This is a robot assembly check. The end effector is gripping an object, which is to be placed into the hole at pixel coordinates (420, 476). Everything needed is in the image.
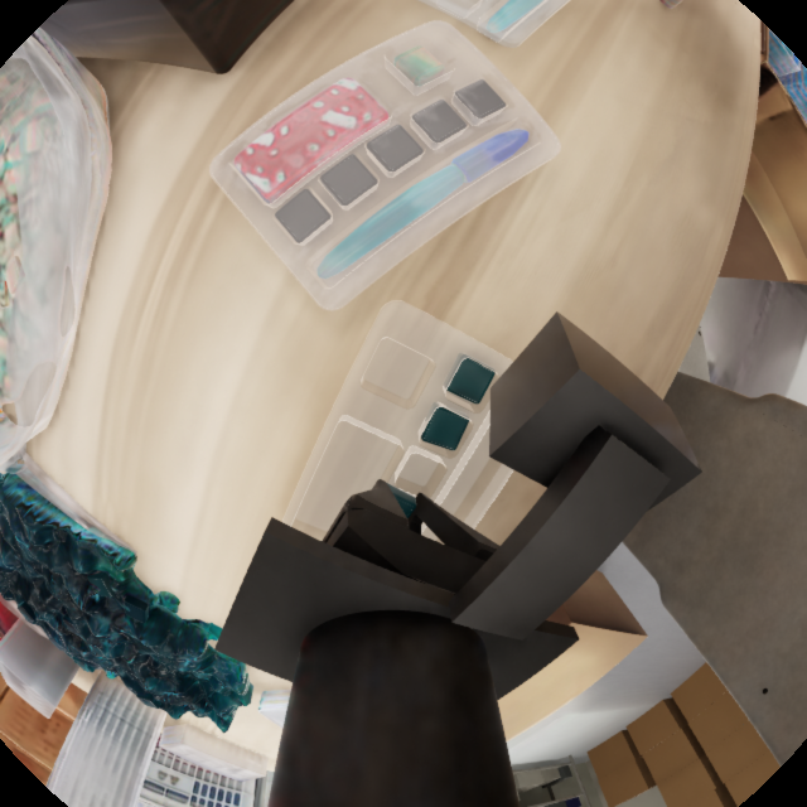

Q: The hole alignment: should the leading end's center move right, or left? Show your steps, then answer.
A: Leading end at x=391, y=502, hole at x=420, y=476
Gap along the axis ≈ 3.6 mm
Pushed straight in, it lands at x=390, y=498
Its miss has a component of 32.8 px left
Scale that way ≈ 1.87 px/mm
Offset = 32.8 / 1.87 = 17.5 mm
=> right
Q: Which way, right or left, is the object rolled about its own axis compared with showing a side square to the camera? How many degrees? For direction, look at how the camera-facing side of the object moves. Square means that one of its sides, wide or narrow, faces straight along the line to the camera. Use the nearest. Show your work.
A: Across its leading end, its midline runs from x=374, y=494 to x=407, y=510
Square to the camera, that would run from x=372, y=501 to x=410, y=503
So it's rolled about 27° right
=> right, 27 deg
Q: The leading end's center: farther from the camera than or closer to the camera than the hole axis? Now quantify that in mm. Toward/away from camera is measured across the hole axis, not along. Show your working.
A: Leading end at x=391, y=502, hole at x=420, y=476
Gap along the axis ≈ 3.6 mm
Pushed straight in, it lands at x=390, y=498
Its miss has a component of 17.0 px farther from the camera
Scale that way ≈ 1.59 px/mm
Offset = 17.0 / 1.59 = 10.7 mm
=> farther, 10.7 mm
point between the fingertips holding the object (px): x=395, y=495
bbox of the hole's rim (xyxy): [391, 450, 449, 501]
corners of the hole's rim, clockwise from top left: x=412, y=450, x=449, y=467, x=428, y=501, x=391, y=486
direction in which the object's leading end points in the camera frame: [0.00, -0.29, 0.96]
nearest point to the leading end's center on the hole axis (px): x=421, y=480
